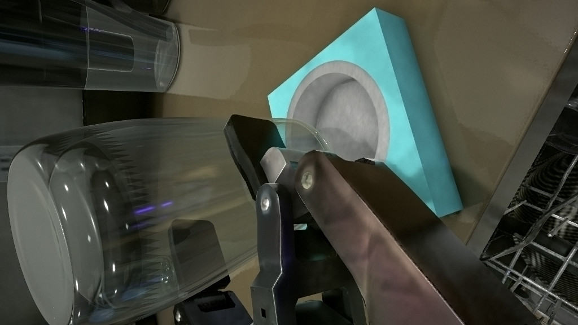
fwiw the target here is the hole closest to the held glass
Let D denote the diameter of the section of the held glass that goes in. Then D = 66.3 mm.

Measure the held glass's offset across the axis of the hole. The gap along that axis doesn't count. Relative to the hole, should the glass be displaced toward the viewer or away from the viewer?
Toward the viewer
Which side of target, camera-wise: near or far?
Far.
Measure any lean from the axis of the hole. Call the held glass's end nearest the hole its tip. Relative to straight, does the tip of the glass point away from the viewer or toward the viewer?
away
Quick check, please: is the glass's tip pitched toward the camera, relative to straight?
No
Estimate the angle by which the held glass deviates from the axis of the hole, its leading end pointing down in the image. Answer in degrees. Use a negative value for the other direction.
-5
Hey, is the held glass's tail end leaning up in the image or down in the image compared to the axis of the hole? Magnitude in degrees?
5° down
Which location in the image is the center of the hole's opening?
[328, 134]
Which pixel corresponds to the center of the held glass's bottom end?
[291, 171]
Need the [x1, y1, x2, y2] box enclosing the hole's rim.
[290, 72, 378, 193]
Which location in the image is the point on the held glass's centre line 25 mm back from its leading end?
[264, 178]
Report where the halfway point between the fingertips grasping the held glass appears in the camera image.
[212, 170]
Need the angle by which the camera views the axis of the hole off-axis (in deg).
45
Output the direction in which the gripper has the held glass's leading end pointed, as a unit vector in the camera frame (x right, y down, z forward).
[0.58, -0.14, 0.80]
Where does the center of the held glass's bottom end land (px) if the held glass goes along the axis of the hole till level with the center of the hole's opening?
[309, 169]
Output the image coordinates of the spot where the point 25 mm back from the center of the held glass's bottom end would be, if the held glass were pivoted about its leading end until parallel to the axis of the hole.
[256, 174]
